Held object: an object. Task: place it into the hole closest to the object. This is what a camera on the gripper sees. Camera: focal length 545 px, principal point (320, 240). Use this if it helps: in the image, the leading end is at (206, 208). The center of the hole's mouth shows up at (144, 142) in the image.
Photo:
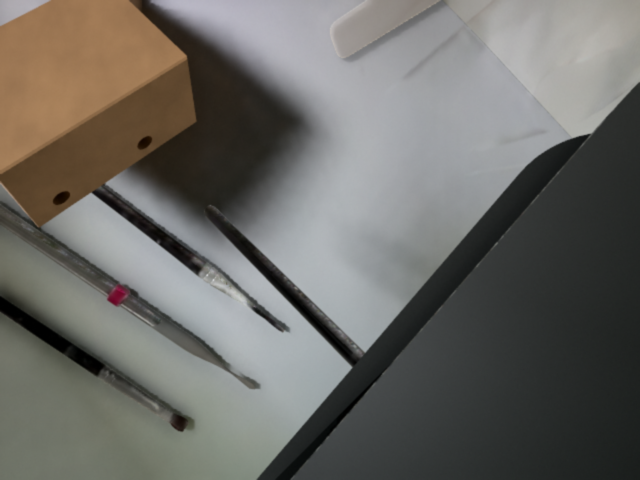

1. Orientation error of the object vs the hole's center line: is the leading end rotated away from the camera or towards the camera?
away

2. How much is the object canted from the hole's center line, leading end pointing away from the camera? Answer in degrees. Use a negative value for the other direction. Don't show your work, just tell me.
11

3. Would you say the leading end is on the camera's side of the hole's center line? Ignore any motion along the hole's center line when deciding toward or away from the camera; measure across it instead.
no

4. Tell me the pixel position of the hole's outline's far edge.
(148, 146)

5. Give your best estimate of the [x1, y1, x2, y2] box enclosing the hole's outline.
[137, 136, 151, 149]

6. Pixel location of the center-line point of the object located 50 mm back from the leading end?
(324, 326)

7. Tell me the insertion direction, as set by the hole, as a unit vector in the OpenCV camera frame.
[-0.70, -0.69, 0.21]

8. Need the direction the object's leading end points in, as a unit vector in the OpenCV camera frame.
[-0.68, -0.62, 0.39]

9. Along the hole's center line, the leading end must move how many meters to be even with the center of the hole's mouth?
0.0275 m

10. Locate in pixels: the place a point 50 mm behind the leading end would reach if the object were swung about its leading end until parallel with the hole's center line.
(327, 332)

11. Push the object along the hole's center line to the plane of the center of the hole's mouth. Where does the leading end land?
(147, 146)
